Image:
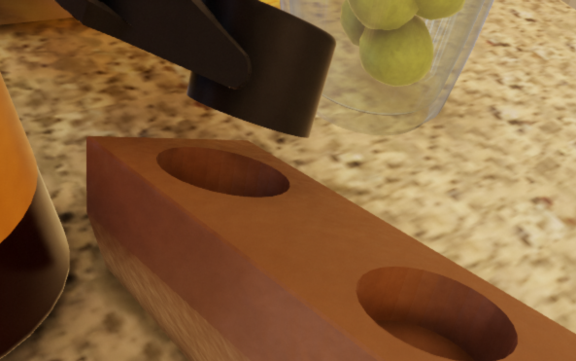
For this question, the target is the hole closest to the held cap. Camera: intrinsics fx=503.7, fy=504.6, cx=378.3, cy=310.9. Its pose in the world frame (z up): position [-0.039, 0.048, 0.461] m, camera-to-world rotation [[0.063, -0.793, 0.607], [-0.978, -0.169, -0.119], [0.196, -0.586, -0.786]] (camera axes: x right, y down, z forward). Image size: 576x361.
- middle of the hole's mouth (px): (226, 170)
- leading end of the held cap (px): (250, 115)
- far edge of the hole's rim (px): (229, 151)
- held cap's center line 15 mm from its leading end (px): (265, 53)
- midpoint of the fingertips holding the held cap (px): (289, 85)
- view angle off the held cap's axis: 84.7 degrees
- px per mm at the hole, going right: 4.1
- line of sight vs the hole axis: 71.5 degrees

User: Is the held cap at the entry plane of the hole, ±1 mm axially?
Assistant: no
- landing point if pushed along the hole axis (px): (242, 169)

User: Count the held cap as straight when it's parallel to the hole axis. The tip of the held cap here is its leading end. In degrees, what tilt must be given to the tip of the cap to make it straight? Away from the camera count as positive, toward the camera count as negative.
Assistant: +7.2°

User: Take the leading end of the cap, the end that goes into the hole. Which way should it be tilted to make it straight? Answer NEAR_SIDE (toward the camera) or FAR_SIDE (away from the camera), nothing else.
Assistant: FAR_SIDE

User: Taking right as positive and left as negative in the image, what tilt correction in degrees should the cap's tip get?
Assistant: 5.1°

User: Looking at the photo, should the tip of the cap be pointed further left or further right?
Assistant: It should be pointed further right.

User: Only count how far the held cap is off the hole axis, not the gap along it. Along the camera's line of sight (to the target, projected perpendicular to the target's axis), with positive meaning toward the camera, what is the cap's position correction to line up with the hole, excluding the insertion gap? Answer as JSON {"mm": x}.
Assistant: {"mm": 3.5}

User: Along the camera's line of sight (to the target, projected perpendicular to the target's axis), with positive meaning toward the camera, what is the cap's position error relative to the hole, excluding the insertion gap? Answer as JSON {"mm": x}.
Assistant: {"mm": -3.5}

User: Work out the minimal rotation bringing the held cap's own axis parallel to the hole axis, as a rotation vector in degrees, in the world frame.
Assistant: [-4, -8, 1]

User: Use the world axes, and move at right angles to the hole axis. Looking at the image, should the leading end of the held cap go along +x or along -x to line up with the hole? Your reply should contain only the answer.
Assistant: -x

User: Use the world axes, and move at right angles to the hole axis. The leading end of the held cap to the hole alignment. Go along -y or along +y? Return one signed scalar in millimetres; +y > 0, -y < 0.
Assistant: 3.3
